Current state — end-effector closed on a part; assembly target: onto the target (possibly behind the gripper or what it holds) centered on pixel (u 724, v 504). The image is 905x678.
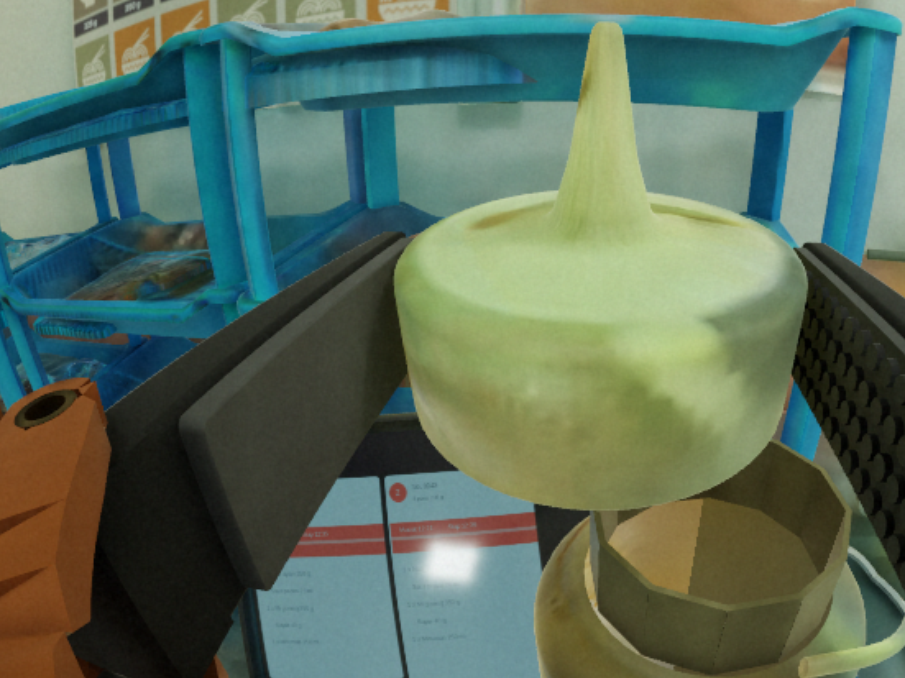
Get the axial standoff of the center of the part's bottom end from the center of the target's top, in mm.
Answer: 32.9

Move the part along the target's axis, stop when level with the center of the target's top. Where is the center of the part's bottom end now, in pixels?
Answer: (597, 514)

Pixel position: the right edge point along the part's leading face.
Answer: (780, 396)

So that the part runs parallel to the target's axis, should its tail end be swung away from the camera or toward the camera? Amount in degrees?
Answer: 3 degrees away

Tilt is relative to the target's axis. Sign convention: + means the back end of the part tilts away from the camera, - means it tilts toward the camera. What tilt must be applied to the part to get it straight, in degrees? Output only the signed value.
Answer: +3

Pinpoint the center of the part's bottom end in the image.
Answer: (599, 379)

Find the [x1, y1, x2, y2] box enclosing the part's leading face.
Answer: [416, 298, 781, 514]

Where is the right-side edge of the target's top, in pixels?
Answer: (851, 512)

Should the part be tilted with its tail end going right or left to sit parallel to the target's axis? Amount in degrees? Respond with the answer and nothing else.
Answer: 0 degrees

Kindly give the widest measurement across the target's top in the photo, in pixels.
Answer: 264

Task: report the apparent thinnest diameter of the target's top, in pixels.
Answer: 178

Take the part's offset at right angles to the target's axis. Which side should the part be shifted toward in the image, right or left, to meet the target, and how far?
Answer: Right, 26.5 mm

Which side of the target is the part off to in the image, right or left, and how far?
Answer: Left, 26.5 mm

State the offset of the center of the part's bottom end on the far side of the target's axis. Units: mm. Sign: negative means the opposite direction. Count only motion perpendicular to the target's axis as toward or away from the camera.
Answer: -7.0

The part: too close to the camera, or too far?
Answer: Too close

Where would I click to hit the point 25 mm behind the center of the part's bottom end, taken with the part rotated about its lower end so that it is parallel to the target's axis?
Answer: (602, 243)
